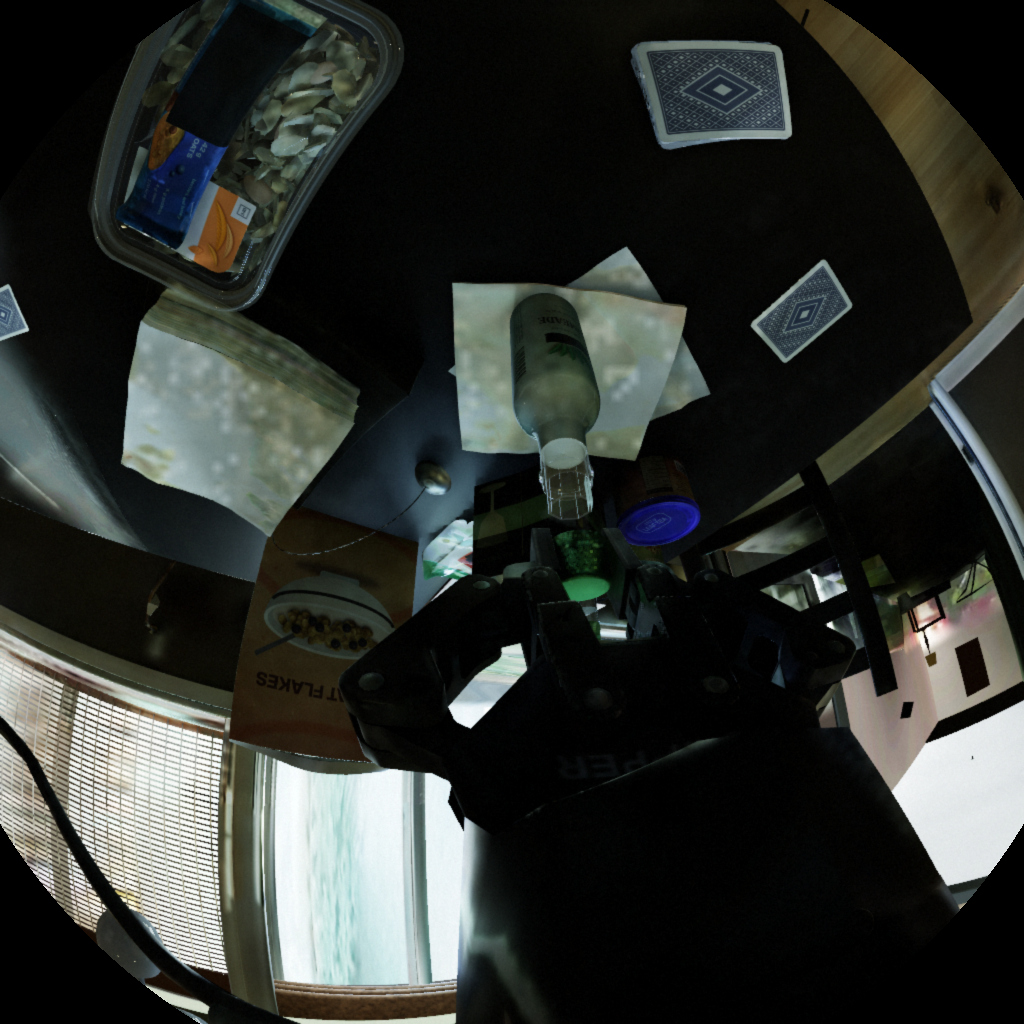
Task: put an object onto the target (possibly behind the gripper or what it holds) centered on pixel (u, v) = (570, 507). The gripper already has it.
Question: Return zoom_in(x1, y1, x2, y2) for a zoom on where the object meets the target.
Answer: zoom_in(520, 440, 710, 630)
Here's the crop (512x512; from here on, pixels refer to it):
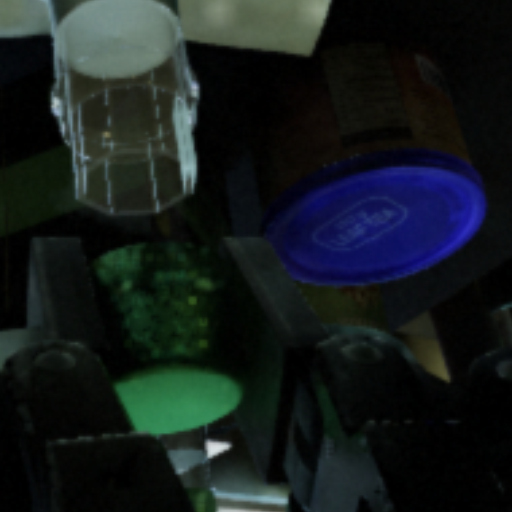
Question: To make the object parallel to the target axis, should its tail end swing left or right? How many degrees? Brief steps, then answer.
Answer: Leading end at (149, 285)
10 mm back along its center line: (158, 344)
If it were straight, that would be at (156, 345)
The difference has a component of 2.0 px right
At about 6.8 px/mm, that's 2.0 / 6.8 = 0.3 mm
Its tail end leans asin(0.3 / 10) = 2° that way, so its leading end points left
Final answer: Left, 2°
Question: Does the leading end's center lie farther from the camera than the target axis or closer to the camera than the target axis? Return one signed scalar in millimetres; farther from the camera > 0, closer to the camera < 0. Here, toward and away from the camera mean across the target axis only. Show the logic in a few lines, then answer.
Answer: Leading end at (149, 285), target at (137, 183)
Gap along the axis ≈ 20.8 mm
Pushed straight on, it lands at (136, 172)
Its miss has a component of 10.4 px closer to the camera
Scale that way ≈ 3.43 px/mm
Offset = 10.4 / 3.43 = 3.0 mm
Final answer: -3.0
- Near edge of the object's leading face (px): (144, 241)
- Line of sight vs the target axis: 57°
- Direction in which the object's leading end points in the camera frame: [-0.04, -0.81, 0.58]
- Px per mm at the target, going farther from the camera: 3.4
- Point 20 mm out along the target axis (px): (149, 290)
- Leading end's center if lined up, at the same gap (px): (149, 295)
